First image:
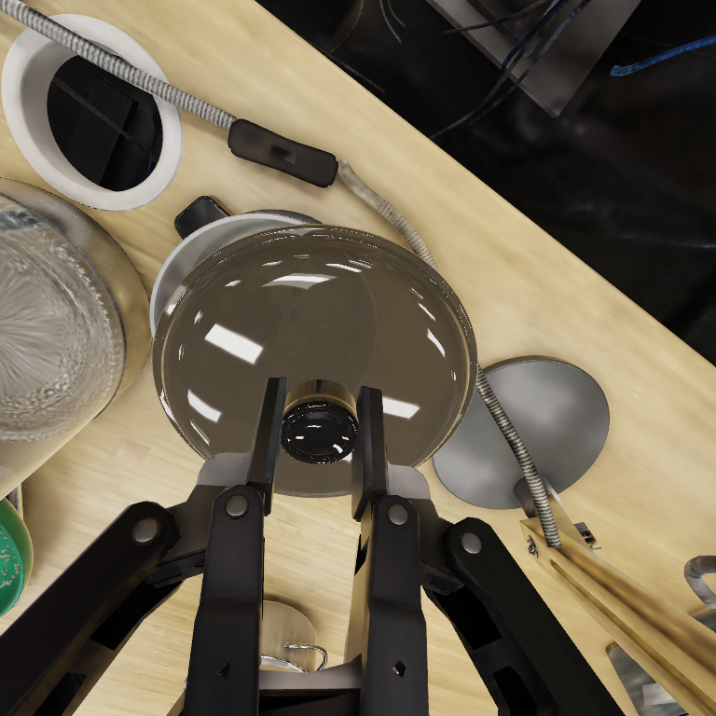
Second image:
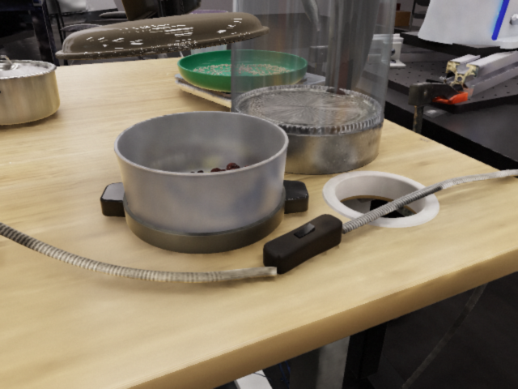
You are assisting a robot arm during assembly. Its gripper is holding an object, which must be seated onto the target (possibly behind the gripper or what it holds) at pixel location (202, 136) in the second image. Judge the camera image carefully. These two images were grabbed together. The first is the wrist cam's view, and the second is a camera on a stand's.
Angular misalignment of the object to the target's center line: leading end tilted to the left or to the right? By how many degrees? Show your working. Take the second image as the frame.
Leading end at (166, 44)
20 mm back along its center line: (160, 7)
If it were straight, that would be at (163, 6)
The difference has a component of 3.4 px to the left
At about 1.8 px/mm, that's 3.4 / 1.8 = 1.9 mm
Its rear end leans asin(1.9 / 20) = 5° that way, so its leading end points to the right
Final answer: right, 5°
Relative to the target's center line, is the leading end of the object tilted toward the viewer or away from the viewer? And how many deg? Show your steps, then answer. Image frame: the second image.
If it were straight, the object would be seen about 81° from end-on
It's seen about 86° from end-on
Its rear end leans 86 - 81 = 5° away from the viewer, so its leading end points toward the viewer
Final answer: toward, 5°
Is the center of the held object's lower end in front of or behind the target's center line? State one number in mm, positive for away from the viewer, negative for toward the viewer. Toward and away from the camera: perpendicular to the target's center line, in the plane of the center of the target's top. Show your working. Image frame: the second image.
The second image: leading end at (166, 44), target at (202, 136)
The first image: leading end at (320, 385), target at (267, 334)
Let g be the gap along the axis, d the offset away from the second image's camera, and s the offset to the right in the second image
s ≈ -18.4 mm
In the second image it looks 54.7 mm out along the axis: 0.94 g + 0.35 d + 0.01 s = 54.7
In the first image it looks 10.3 mm out along the axis: 0.37 g + 0.87 d - 0.33 s = 10.3
Solving: g = 67.2 mm, d = -23.7 mm
Final answer: -23.7
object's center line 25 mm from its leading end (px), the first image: (319, 428)
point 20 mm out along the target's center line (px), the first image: (262, 347)
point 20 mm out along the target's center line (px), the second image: (201, 109)
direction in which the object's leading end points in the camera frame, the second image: [0.10, 0.90, 0.42]
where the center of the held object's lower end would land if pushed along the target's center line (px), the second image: (176, 151)
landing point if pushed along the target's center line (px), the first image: (323, 327)
